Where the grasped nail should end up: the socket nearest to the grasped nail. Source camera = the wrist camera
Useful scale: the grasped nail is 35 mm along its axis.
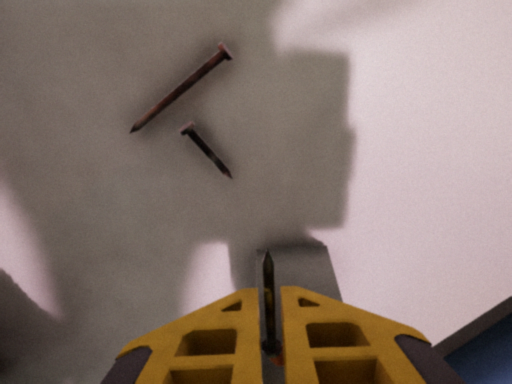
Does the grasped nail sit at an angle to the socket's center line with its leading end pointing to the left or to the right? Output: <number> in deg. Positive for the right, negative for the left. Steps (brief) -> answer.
Leading end at (271, 349)
30 mm back along its center line: (268, 264)
If it were straight, that would be at (265, 270)
The difference has a component of 2.7 px to the right
At about 4.07 px/mm, that's 2.7 / 4.07 = 0.7 mm
Its tail end leans asin(0.7 / 30) = 1° that way, so its leading end points to the left
Final answer: -1
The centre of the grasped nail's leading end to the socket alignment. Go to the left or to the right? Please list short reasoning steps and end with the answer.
Leading end at (271, 349), socket at (281, 355)
Gap along the axis ≈ 5.6 mm
Pushed straight in, it lands at (272, 361)
Its miss has a component of 9.2 px to the left
Scale that way ≈ 3.38 px/mm
Offset = 9.2 / 3.38 = 2.7 mm
Final answer: Right
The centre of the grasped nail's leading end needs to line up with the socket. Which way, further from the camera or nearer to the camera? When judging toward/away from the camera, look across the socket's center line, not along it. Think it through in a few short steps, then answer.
Leading end at (271, 349), socket at (281, 355)
Gap along the axis ≈ 5.6 mm
Pushed straight in, it lands at (272, 361)
Its miss has a component of 5.8 px nearer to the camera
Scale that way ≈ 3.09 px/mm
Offset = 5.8 / 3.09 = 1.9 mm
Final answer: Further
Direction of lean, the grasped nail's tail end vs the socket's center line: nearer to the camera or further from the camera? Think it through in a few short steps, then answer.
If it were straight, the grasped nail would be seen about 36° from end-on
It's seen about 40° from end-on
Its tail end leans 40 - 36 = 4° further from the camera, so its leading end points nearer to the camera
Final answer: Further
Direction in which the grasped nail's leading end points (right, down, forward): [0.05, 0.90, 0.44]
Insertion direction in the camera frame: [0.07, 0.86, 0.50]
